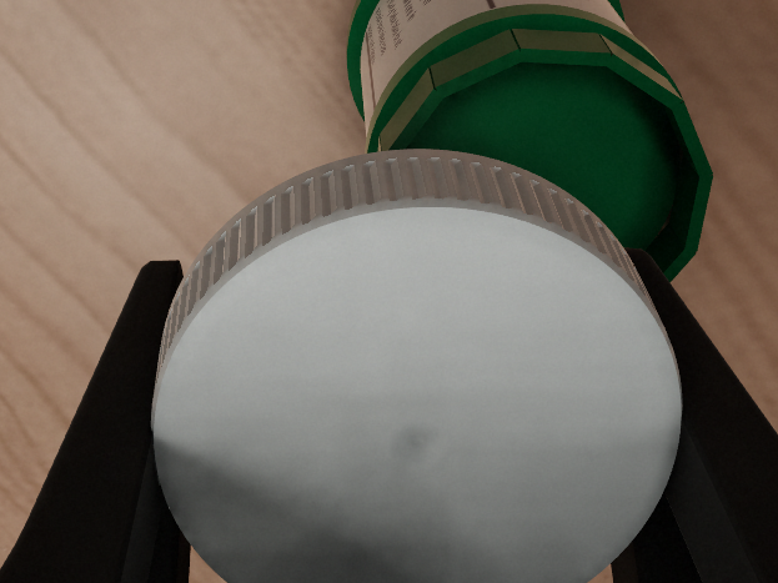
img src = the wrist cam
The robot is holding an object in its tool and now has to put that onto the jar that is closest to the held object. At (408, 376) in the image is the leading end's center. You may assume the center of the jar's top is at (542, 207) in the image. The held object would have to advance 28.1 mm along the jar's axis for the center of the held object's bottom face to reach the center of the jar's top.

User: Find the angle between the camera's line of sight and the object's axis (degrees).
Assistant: 34°
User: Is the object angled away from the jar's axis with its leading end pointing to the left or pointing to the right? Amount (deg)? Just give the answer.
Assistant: Left, 1°
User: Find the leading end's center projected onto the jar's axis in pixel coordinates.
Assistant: (599, 360)
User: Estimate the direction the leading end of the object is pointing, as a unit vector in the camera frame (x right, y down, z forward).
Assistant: [-0.04, -0.41, 0.91]
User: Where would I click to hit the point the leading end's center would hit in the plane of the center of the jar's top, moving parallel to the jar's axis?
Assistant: (390, 220)
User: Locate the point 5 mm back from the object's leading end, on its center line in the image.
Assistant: (414, 412)
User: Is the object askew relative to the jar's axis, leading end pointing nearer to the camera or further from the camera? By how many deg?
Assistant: 0°
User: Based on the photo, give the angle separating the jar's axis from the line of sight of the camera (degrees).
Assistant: 29°
